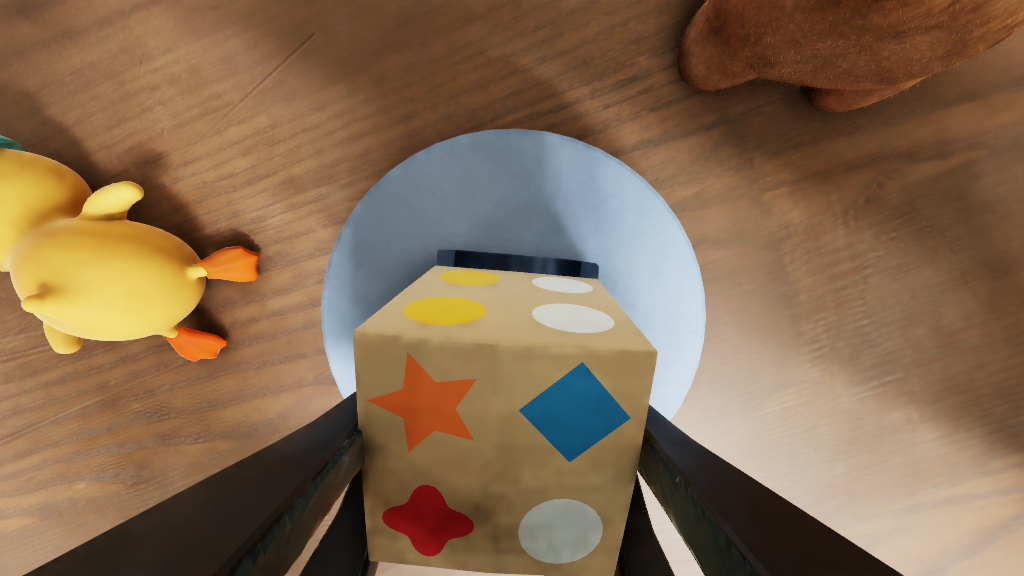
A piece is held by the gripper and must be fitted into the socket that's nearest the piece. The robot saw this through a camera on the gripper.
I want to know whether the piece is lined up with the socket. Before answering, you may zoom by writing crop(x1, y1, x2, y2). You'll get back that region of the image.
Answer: crop(230, 166, 640, 576)
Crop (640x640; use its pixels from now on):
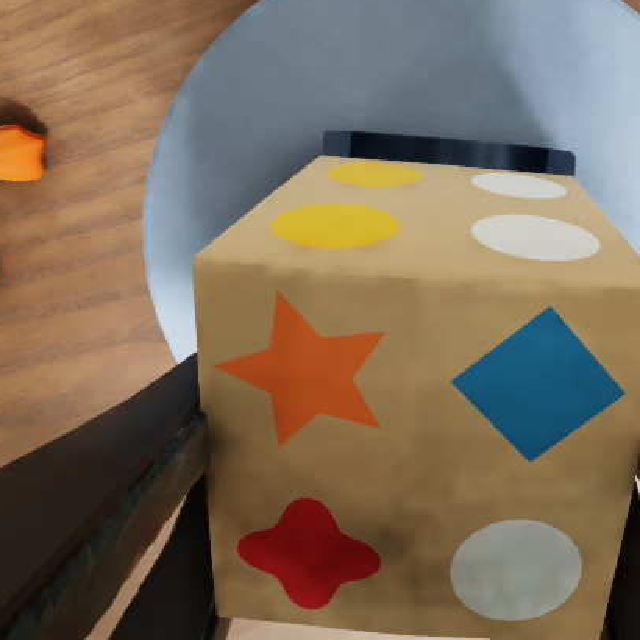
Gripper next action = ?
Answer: Tilt the piece's tail end 5 degrees toward the camera, pivoting on its leading end. Move the piece 3.3 mm toward the camera. Then guide it straight in.
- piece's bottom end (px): [435, 281]
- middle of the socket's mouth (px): [438, 262]
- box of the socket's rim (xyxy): [309, 124, 579, 387]
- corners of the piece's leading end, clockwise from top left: [318, 152], [573, 174], [539, 395], [314, 375]
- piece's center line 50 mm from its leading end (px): [420, 475]
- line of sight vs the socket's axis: 19 degrees
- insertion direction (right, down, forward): [0.03, -0.20, 0.98]
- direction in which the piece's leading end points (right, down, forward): [0.03, -0.28, 0.96]
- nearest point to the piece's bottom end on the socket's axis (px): [437, 266]
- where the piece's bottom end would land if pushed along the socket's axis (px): [435, 277]
